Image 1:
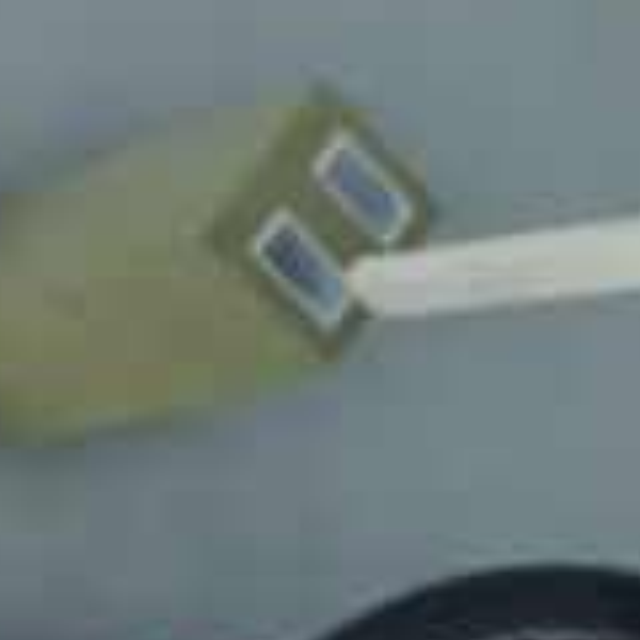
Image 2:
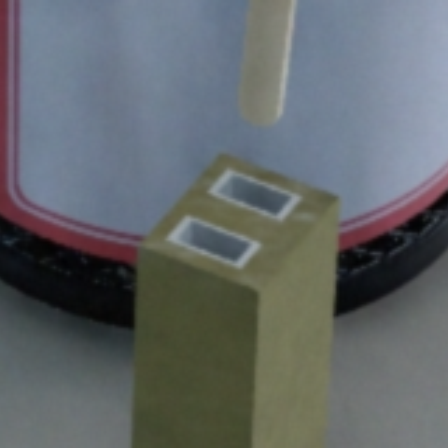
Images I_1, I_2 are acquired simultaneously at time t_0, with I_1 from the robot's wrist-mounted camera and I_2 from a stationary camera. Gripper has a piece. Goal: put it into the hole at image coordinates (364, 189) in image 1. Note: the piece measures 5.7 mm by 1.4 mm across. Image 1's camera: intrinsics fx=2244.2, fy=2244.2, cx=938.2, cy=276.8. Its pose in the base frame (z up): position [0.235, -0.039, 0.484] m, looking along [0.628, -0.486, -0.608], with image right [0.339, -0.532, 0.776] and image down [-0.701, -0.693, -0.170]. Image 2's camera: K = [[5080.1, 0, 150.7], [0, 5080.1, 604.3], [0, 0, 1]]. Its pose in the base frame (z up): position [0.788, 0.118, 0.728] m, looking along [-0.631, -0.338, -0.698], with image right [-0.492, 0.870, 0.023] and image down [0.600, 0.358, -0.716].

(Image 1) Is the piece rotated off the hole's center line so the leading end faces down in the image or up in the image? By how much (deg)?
up, 4°

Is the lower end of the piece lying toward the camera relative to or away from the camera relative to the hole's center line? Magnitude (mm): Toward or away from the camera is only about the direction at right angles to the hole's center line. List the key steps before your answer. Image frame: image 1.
Image 1: leading end at (359, 289), hole at (364, 189)
Image 2: leading end at (257, 124), hole at (213, 241)
Let g be the gap along the axis, d the offset away from image 1's camera, and s the offset downward in image 1
s ≈ 8.5 mm
In image 1 it looks -3.2 mm out along the axis: 0.63 g + 0.77 d - 0.02 s = -3.2
In image 2 it looks 15.0 mm out along the axis: 0.76 g - 0.33 d + 0.55 s = 15.0
Solving: g = 8.8 mm, d = -11.1 mm
Answer: toward, 11.1 mm

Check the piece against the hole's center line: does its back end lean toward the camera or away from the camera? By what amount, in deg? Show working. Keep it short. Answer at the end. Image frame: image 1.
Leading end at (359, 289)
30 mm back along its center line: (567, 262)
If it were straight, that would be at (591, 227)
The difference has a component of 30.9 px toward the camera
At about 9.18 px/mm, that's 30.9 / 9.18 = 3.4 mm
Its back end leans asin(3.4 / 30) = 7° that way, so its leading end points away from the camera
Answer: toward, 7°

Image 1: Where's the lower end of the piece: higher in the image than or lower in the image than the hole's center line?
lower

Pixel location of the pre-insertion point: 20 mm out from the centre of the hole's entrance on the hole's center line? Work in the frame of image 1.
(504, 146)

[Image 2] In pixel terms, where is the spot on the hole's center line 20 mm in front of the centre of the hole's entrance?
(219, 116)

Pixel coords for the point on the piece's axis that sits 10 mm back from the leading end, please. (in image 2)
(265, 56)

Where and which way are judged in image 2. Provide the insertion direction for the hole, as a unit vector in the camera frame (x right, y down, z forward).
[-0.02, 0.72, 0.70]

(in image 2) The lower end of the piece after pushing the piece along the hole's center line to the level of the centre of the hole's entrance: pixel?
(255, 177)

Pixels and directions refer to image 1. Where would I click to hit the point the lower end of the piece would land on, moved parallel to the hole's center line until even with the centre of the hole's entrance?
(299, 305)

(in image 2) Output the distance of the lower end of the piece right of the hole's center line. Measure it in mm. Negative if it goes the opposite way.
4.9

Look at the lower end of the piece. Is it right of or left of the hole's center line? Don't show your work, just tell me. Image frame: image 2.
right
